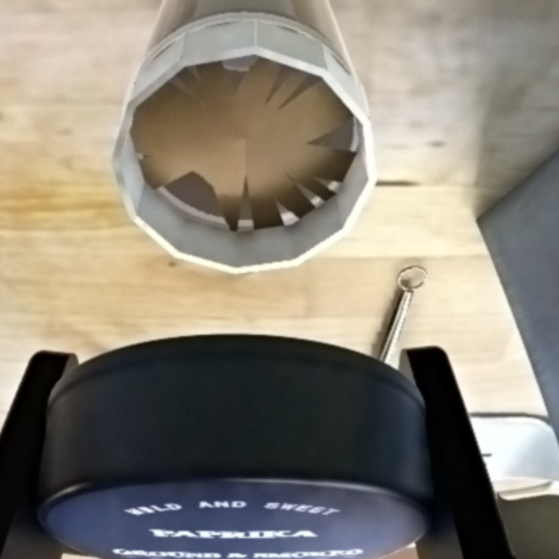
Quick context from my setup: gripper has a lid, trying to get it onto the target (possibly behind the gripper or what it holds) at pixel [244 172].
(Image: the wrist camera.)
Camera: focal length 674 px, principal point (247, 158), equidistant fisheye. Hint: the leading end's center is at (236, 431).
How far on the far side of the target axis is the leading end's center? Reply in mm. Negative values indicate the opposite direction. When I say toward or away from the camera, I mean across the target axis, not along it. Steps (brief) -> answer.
Leading end at (236, 431), target at (244, 172)
Gap along the axis ≈ 41.4 mm
Pushed straight on, it lands at (241, 246)
Its miss has a component of 74.1 px away from the camera
Scale that way ≈ 4.6 px/mm
Offset = 74.1 / 4.6 = 16.1 mm
Final answer: 16.1

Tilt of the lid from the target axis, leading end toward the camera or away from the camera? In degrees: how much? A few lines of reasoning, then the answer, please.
Leading end at (236, 431)
10 mm back along its center line: (235, 498)
If it were straight, that would be at (234, 492)
The difference has a component of 7.2 px away from the camera
At about 3.72 px/mm, that's 7.2 / 3.72 = 1.9 mm
Its back end leans asin(1.9 / 10) = 11° that way, so its leading end points toward the camera
Final answer: 11° toward

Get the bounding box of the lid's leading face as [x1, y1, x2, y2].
[49, 333, 424, 491]

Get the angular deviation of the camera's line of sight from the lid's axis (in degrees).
66

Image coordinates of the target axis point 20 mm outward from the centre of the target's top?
(242, 245)
